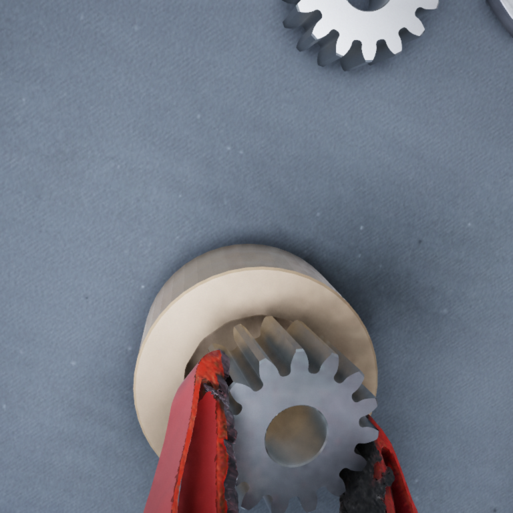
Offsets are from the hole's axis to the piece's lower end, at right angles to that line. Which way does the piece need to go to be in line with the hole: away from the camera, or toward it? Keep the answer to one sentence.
It needs to go away from the camera.
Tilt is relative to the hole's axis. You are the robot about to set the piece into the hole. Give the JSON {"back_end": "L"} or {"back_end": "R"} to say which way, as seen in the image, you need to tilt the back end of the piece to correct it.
{"back_end": "L"}
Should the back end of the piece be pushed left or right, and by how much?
Left, 8°
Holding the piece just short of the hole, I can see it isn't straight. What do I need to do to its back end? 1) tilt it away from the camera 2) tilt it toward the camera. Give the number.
2
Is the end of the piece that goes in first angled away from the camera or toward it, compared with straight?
toward
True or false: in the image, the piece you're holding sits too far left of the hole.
False
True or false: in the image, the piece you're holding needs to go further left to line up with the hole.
True
